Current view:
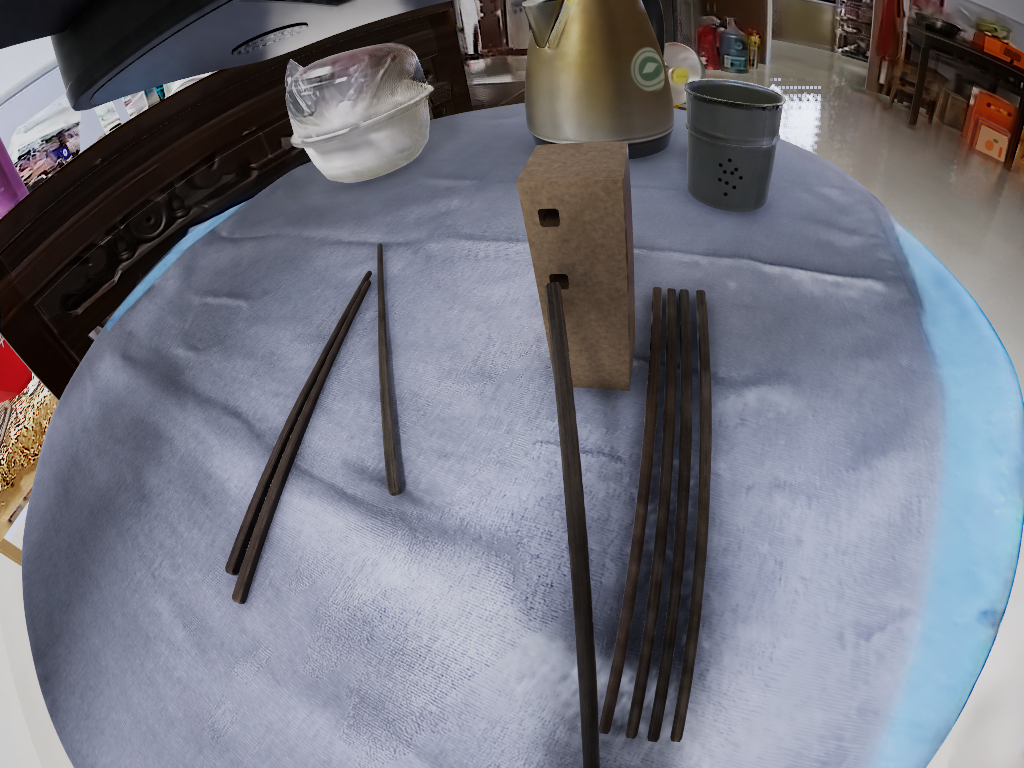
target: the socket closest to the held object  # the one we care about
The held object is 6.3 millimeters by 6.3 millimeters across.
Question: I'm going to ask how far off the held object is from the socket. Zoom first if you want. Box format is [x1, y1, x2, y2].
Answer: [460, 210, 610, 360]
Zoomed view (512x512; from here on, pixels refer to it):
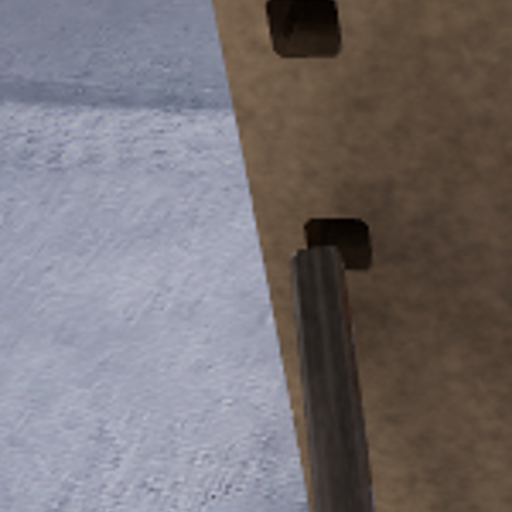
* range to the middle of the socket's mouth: 20.4 cm
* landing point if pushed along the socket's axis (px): [335, 192]
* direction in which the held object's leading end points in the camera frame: [-0.04, -0.89, 0.45]
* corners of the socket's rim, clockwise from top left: [302, 218], [367, 218], [374, 271], [310, 270]
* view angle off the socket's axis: 39°
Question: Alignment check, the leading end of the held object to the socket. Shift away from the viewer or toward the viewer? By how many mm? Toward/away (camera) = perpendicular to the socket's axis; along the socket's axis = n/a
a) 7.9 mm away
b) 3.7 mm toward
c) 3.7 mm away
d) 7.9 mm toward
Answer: a
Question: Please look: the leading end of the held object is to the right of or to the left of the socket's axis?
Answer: left
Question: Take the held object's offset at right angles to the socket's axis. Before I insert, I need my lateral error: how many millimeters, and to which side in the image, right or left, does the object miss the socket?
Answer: 2.2 mm, left
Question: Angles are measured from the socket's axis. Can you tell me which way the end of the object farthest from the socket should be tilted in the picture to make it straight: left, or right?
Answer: Left
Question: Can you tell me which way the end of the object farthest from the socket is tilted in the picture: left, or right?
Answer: Right
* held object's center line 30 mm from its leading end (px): [341, 474]
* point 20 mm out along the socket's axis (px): [310, 346]
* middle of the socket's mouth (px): [338, 245]
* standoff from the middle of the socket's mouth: 13.1 mm
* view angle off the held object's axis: 52°
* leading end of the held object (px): [316, 256]
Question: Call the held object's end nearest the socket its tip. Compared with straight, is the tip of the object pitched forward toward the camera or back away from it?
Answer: The tip is pitched forward toward the camera.
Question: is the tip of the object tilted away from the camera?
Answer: no
